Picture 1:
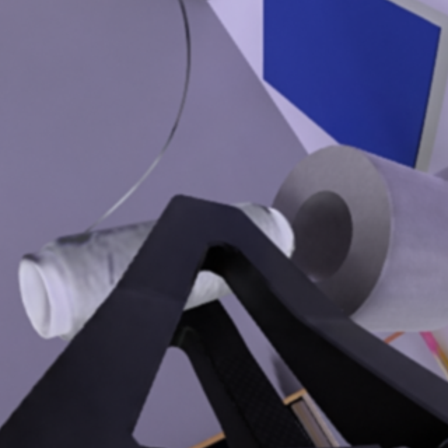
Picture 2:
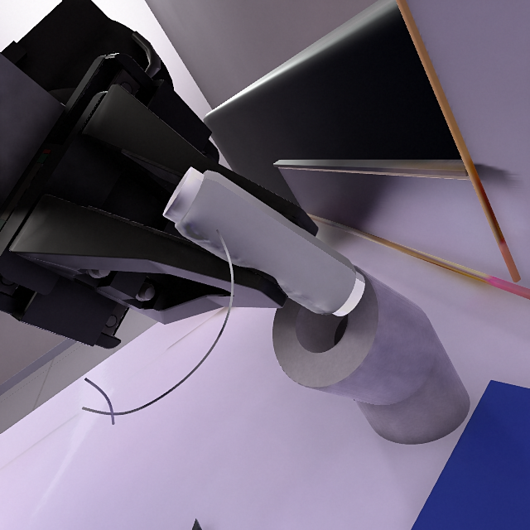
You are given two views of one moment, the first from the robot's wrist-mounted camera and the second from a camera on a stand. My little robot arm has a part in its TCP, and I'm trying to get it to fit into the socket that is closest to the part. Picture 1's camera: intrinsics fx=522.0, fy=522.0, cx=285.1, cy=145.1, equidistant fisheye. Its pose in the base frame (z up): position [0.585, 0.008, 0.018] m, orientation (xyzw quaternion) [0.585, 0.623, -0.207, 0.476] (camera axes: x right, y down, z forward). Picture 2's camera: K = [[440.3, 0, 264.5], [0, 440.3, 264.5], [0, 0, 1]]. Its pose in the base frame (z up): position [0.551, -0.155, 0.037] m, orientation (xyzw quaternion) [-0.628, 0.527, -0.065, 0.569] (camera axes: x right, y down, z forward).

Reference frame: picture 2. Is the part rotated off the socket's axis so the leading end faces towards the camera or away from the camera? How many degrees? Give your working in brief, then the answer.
If it were straight, the part would be seen about 38° from end-on
It's seen about 59° from end-on
Its back end leans 59 - 38 = 21° away from the camera, so its leading end points towards the camera
Answer: Towards, 21°
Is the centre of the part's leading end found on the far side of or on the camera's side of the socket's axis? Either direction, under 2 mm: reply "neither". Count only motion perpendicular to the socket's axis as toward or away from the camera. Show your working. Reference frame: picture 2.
Picture 2: leading end at (348, 294), socket at (320, 321)
Picture 1: leading end at (271, 238), socket at (319, 235)
Let g be the gap along the axis, d the offset away from picture 2's camera, and s the offset downward in picture 2
s ≈ -10.9 mm
In picture 2 it looks -4.4 mm out along the axis: 0.63 g + 0.77 d + 0.05 s = -4.4
In picture 1 it looks 10.8 mm out along the axis: 0.75 g - 0.48 d - 0.45 s = 10.8
Solving: g = 3.1 mm, d = -7.5 mm
Answer: Camera's side
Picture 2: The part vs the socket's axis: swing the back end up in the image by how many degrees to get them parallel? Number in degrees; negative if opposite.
-4
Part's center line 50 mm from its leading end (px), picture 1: (75, 288)
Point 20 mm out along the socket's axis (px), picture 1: (242, 220)
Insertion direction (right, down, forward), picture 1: [0.78, 0.25, 0.58]
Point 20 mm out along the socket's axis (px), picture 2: (279, 303)
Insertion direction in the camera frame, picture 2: [0.67, 0.34, 0.66]
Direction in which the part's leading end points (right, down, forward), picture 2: [0.81, 0.48, 0.33]
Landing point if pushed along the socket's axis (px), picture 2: (353, 297)
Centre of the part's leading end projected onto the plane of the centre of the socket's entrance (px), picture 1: (281, 239)
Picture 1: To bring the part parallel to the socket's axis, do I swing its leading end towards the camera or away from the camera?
Towards
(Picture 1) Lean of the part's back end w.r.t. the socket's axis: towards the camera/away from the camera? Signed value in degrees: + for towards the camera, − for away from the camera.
13
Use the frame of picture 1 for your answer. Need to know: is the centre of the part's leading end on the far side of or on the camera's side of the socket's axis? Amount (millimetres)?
Far side, 13.0 mm
